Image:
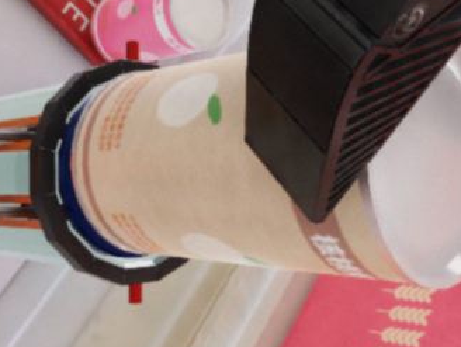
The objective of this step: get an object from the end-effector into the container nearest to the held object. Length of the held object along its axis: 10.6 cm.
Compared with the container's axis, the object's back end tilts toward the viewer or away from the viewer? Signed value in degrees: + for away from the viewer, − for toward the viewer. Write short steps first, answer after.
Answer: Leading end at (149, 162)
50 mm back along its center line: (260, 158)
If it were straight, that would be at (258, 157)
The difference has a component of 1.9 px away from the viewer
At about 2.43 px/mm, that's 1.9 / 2.43 = 0.8 mm
Its back end leans asin(0.8 / 50) = 1° that way, so its leading end points toward the viewer
Final answer: +1

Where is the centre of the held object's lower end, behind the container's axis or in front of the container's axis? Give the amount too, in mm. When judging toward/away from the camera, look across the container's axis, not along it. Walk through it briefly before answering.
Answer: Leading end at (149, 162), container at (140, 171)
Gap along the axis ≈ 9.7 mm
Pushed straight in, it lands at (132, 163)
Its miss has a component of 7.5 px toward the viewer
Scale that way ≈ 2.34 px/mm
Offset = 7.5 / 2.34 = 3.2 mm
Final answer: in front, 3.2 mm

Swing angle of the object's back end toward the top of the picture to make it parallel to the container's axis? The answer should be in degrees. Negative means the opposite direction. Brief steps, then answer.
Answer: Leading end at (149, 162)
50 mm back along its center line: (260, 158)
If it were straight, that would be at (258, 157)
The difference has a component of 1.4 px toward the bottom of the picture
At about 3.54 px/mm, that's 1.4 / 3.54 = 0.4 mm
Its back end leans asin(0.4 / 50) = 0° that way
Final answer: 0

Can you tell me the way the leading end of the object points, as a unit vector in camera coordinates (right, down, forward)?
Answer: [-0.70, 0.01, 0.72]

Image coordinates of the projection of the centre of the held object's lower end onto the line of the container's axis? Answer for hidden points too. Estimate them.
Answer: (157, 171)

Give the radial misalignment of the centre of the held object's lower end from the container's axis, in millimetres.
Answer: 4.4 mm
